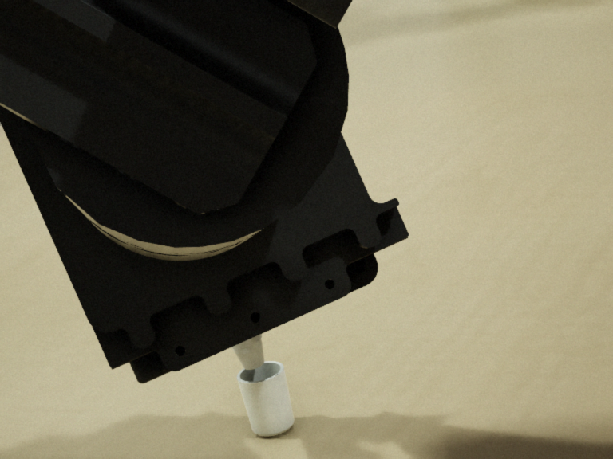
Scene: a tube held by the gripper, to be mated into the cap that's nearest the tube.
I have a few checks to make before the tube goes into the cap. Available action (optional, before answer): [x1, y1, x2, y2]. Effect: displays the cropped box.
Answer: [180, 310, 280, 410]
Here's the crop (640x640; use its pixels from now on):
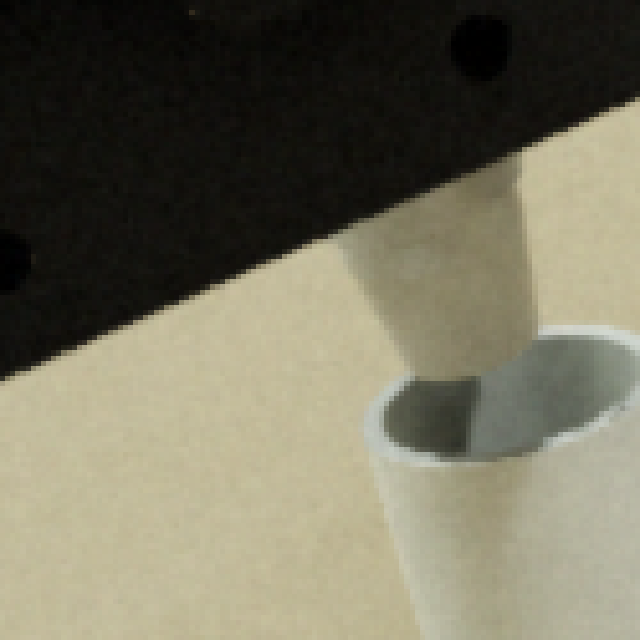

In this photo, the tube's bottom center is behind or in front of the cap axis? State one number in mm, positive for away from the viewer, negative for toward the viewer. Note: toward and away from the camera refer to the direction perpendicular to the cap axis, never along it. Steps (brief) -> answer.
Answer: Bottom at (476, 352), cap at (512, 394)
Gap along the axis ≈ 3.0 mm
Pushed straight in, it lands at (489, 408)
Its miss has a component of 8.5 px toward the viewer
Scale that way ≈ 8.09 px/mm
Offset = 8.5 / 8.09 = 1.1 mm
Final answer: -1.1

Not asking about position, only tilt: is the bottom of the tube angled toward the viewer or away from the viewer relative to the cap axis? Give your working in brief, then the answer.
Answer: If it were straight, the tube would be seen about 67° from end-on
It's seen about 64° from end-on
Its top leans 67 - 64 = 3° toward the viewer, so its bottom points away from the viewer
Final answer: Away

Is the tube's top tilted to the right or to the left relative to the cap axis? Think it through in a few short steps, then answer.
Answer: Bottom at (476, 352)
10 mm back along its center line: (414, 176)
If it were straight, that would be at (432, 166)
The difference has a component of 19.2 px to the left
At about 20.89 px/mm, that's 19.2 / 20.89 = 0.9 mm
Its top leans asin(0.9 / 10) = 5° that way, so its bottom points to the right
Final answer: Left
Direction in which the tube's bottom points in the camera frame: [0.28, 0.89, 0.37]
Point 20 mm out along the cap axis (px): (423, 22)
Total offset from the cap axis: 1.6 mm
